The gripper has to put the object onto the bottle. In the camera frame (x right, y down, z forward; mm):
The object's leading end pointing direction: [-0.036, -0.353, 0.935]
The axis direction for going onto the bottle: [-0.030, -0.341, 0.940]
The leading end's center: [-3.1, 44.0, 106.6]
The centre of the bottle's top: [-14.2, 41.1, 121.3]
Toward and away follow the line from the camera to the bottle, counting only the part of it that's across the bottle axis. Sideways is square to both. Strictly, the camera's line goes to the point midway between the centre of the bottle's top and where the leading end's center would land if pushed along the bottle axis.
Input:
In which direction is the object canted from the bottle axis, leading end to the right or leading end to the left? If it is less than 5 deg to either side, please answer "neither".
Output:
neither

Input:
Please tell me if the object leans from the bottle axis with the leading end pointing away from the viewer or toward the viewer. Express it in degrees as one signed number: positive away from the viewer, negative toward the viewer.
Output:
-0.7

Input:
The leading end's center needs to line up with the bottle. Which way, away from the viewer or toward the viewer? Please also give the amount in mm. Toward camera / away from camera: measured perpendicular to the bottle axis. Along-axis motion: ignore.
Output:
away, 3 mm

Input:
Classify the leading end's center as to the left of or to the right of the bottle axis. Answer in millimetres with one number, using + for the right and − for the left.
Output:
10
